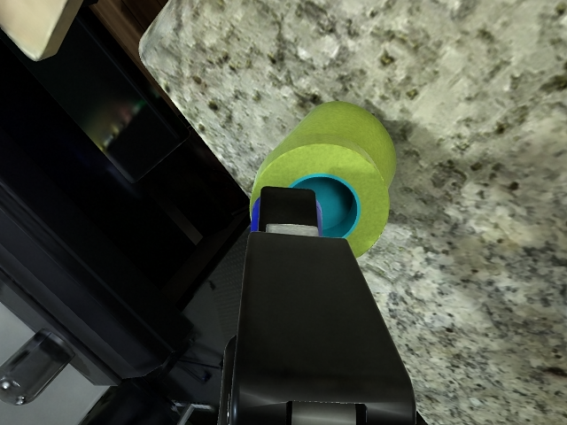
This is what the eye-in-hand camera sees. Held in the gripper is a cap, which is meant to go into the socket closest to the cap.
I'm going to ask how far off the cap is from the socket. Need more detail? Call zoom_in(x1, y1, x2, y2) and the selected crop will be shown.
zoom_in(170, 100, 440, 370)
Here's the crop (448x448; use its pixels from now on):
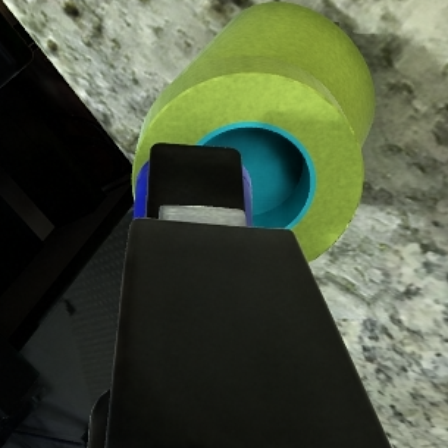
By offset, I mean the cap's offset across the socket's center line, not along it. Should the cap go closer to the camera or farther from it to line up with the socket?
Farther
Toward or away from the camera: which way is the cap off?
Toward the camera
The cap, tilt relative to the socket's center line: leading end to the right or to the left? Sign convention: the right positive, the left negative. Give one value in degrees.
2
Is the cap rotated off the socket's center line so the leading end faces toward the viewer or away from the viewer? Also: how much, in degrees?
toward, 20 degrees
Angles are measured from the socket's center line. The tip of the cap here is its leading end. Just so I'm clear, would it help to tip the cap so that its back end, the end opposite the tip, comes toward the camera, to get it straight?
Yes
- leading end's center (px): (193, 186)
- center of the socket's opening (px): (247, 185)
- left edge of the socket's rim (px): (184, 189)
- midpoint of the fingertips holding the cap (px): (187, 204)
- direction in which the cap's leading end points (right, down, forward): [0.02, -0.73, 0.68]
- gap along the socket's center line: 8.0 mm
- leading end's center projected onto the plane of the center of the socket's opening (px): (193, 173)
